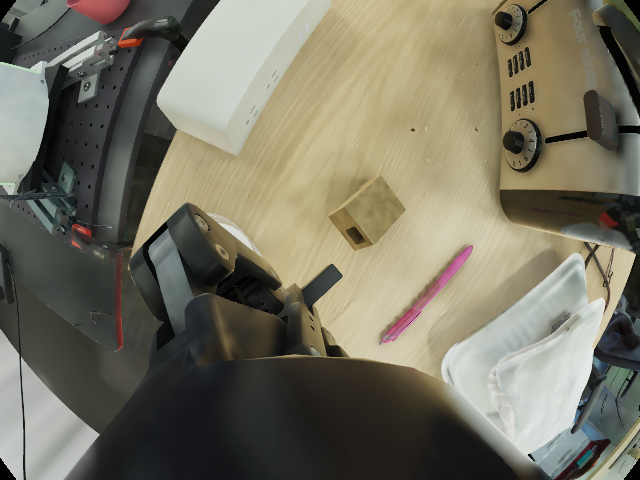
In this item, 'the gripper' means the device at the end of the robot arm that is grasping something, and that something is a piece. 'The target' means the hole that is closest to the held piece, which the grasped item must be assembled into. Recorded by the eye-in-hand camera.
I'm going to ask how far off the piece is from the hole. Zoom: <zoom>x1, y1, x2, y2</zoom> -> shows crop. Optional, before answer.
<zoom>270, 210, 400, 340</zoom>
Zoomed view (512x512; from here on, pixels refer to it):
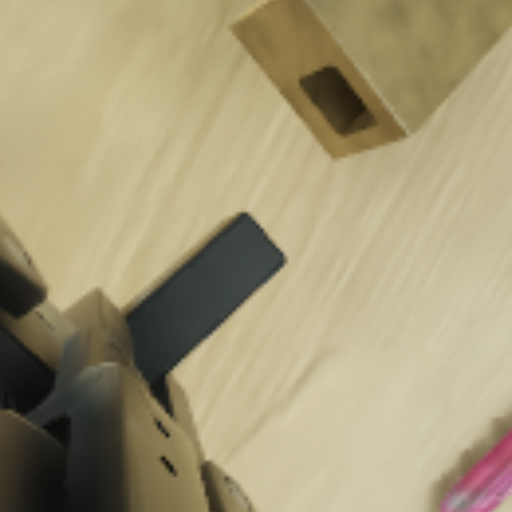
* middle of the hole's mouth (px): (337, 101)
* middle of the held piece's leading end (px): (258, 237)
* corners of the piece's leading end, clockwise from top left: (226, 215), (247, 206), (292, 260), (268, 266)
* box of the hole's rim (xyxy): [295, 63, 380, 137]
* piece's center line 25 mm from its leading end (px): (147, 338)
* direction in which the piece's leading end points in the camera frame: [0.71, -0.60, 0.35]
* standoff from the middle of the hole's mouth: 29.6 mm
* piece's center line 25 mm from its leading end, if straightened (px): (155, 341)

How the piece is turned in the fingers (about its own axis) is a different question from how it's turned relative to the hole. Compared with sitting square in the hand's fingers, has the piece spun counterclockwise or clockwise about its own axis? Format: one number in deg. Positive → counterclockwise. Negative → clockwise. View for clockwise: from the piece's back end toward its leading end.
7

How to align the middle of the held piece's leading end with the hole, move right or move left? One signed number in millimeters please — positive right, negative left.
-6.8

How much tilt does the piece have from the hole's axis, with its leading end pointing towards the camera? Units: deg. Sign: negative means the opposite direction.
5

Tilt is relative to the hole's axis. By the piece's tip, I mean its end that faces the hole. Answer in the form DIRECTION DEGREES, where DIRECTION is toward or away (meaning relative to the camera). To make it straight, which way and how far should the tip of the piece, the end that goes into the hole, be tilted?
away 5
